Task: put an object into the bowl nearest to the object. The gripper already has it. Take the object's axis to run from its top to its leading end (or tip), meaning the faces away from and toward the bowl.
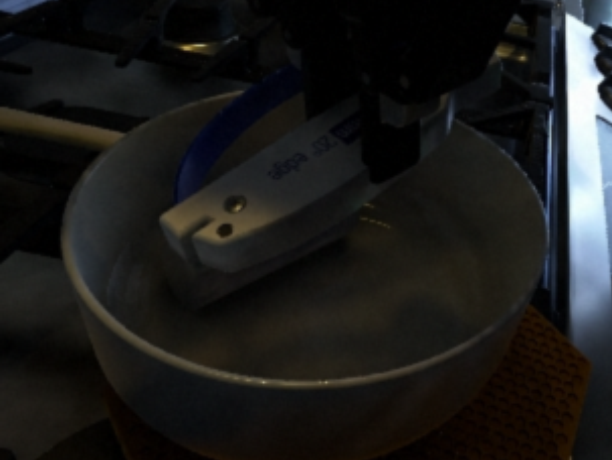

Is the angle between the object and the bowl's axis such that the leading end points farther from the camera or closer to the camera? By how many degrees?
15° farther

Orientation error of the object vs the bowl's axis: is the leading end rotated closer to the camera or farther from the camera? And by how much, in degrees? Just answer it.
15° farther

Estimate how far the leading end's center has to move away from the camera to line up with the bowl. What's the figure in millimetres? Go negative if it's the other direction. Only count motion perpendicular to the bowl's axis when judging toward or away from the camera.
-8.0

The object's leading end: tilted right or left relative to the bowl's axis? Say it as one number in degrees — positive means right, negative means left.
9
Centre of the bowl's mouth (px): [331, 193]
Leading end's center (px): [346, 134]
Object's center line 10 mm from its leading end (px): [343, 116]
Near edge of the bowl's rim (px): [310, 379]
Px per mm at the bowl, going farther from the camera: 1.5
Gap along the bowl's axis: 23.1 mm
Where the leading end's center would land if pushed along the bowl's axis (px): [340, 182]
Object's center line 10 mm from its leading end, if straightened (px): [348, 112]
